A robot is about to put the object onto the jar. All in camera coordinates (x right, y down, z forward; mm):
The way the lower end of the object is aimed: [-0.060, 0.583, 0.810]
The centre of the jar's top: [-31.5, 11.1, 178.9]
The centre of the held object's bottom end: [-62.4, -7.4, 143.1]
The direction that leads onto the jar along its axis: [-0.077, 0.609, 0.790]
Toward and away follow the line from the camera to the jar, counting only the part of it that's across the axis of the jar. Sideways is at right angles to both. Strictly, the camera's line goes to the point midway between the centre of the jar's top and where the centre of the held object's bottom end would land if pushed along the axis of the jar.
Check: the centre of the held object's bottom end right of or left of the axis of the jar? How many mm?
34.2 mm left

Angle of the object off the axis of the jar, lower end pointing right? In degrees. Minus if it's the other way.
+2

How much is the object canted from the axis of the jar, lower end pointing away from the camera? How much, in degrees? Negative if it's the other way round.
+1
